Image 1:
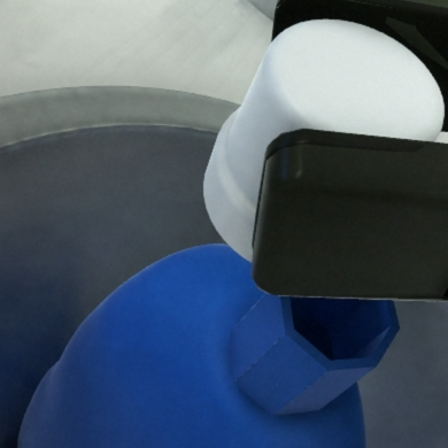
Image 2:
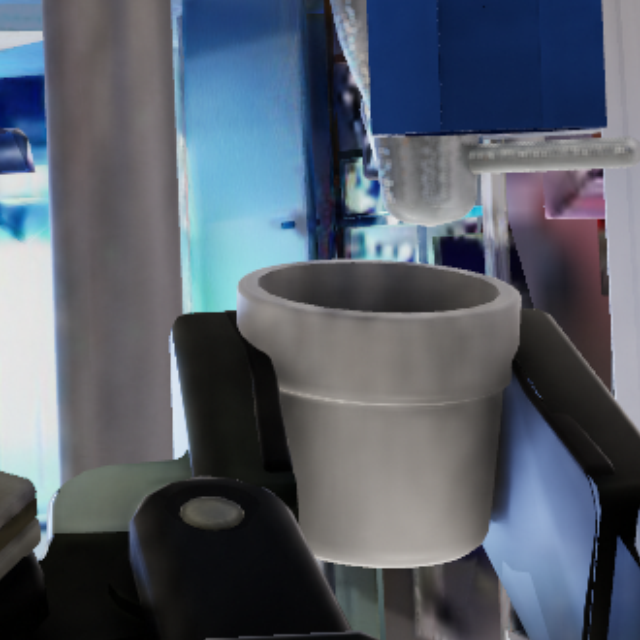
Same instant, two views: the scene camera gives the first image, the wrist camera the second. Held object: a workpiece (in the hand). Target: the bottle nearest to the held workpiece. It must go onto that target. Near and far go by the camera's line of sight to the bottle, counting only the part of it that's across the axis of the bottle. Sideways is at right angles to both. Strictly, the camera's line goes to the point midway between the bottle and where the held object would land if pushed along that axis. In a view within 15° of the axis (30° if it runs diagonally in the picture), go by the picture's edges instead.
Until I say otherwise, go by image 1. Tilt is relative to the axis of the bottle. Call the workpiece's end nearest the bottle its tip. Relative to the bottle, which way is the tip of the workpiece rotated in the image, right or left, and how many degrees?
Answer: Right, 9 degrees
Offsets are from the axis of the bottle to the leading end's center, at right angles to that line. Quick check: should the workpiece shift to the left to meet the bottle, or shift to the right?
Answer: It should shift to the right.
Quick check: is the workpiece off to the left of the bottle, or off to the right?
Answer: It's off to the left.
